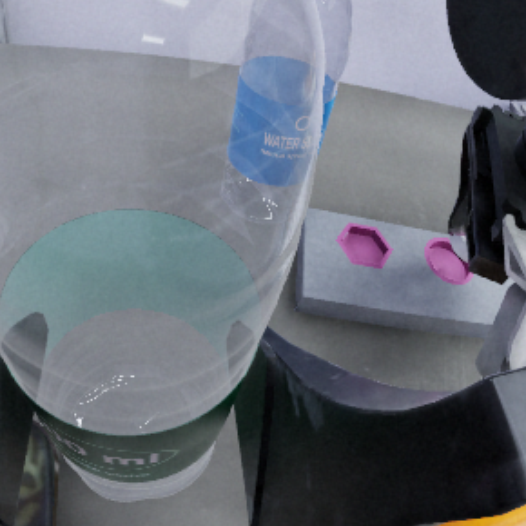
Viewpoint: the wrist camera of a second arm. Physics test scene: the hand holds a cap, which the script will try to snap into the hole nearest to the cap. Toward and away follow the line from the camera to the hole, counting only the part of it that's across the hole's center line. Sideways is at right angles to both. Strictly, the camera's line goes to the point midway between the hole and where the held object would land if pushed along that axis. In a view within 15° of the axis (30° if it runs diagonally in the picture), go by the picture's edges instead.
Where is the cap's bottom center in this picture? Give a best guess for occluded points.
[469, 244]

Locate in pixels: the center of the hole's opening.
[449, 260]

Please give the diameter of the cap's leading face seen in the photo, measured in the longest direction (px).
45

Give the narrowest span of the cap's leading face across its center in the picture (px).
31

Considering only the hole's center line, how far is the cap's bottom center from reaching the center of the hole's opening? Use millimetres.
29 mm

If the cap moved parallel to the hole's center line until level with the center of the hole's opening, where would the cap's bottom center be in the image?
[450, 270]

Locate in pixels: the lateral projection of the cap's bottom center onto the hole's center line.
[467, 234]

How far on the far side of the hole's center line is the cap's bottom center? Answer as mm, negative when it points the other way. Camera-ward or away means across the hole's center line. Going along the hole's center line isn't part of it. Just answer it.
-9

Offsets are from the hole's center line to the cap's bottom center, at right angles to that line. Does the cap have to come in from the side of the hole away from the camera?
No

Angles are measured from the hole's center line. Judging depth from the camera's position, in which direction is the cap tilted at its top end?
Toward the camera's position

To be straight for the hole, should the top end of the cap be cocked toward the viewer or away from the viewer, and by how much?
Away from the viewer, 4.6°

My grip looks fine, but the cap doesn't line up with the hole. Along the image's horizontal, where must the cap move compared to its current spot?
To the left of it.

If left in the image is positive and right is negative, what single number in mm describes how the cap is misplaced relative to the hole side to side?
-5 mm
